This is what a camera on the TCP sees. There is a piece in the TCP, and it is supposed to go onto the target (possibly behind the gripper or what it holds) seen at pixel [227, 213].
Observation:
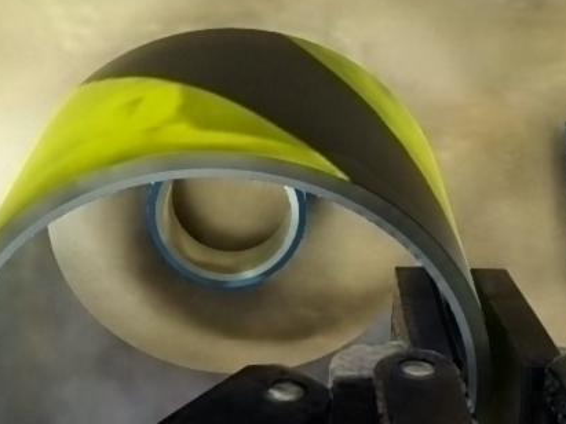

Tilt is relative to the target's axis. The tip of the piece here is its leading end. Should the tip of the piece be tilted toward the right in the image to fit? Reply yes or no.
yes

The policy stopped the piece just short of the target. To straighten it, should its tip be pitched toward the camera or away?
Its tip should be pitched away from the camera.

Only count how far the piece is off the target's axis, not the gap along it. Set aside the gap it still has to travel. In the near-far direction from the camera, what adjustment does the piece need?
Move it farther from the camera.

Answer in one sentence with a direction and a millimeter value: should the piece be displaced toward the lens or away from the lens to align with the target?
It should be displaced 1 mm away from the lens.

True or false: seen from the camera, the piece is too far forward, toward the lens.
True

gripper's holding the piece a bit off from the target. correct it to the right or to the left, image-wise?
to the left
